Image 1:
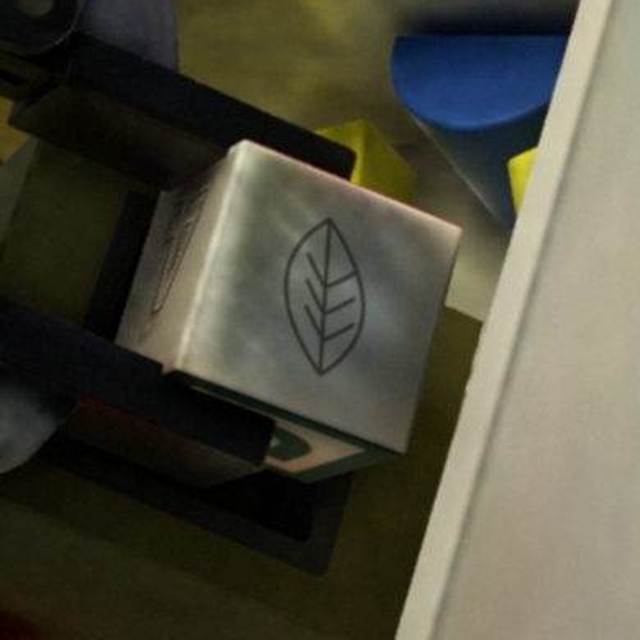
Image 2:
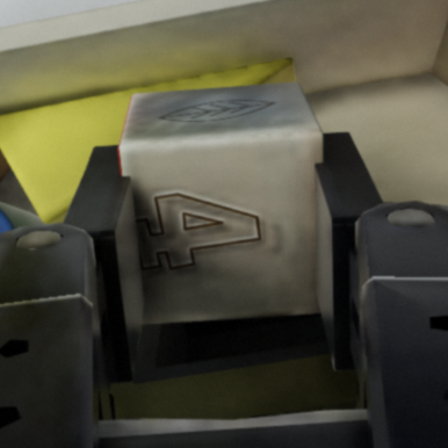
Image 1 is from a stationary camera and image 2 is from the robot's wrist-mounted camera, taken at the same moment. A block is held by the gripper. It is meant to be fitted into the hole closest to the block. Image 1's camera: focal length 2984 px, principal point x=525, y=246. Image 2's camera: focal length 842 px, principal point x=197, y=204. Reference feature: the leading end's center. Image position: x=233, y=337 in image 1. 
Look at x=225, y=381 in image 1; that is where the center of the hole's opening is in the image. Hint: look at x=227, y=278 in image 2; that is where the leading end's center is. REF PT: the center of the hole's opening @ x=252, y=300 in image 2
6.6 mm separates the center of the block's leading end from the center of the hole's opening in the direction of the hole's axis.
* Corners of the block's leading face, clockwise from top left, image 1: x=158, y=187, x=367, y=270, x=308, y=485, x=92, y=407
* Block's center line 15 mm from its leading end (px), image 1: x=280, y=317
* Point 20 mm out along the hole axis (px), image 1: x=289, y=333
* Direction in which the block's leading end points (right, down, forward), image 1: [-0.46, 0.19, 0.87]
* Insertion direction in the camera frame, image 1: [-0.47, 0.33, 0.82]
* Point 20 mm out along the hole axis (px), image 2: x=228, y=198
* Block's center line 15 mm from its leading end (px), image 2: x=221, y=196
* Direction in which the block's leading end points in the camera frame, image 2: [0.07, 0.93, 0.37]
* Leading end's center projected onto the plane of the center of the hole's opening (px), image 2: x=235, y=310
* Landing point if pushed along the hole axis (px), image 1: x=213, y=353
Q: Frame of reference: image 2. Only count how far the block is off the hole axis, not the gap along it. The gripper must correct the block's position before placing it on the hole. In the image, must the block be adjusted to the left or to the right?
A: To the right
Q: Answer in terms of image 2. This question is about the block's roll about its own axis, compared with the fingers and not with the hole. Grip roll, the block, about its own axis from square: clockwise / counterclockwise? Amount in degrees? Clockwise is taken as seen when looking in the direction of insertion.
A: 1.3 degrees counterclockwise
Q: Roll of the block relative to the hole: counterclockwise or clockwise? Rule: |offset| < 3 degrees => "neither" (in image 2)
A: Counterclockwise
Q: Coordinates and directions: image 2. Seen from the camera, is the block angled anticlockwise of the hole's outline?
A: Yes
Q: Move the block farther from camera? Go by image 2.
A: Yes
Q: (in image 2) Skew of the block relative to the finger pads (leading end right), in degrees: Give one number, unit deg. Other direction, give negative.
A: 0.0
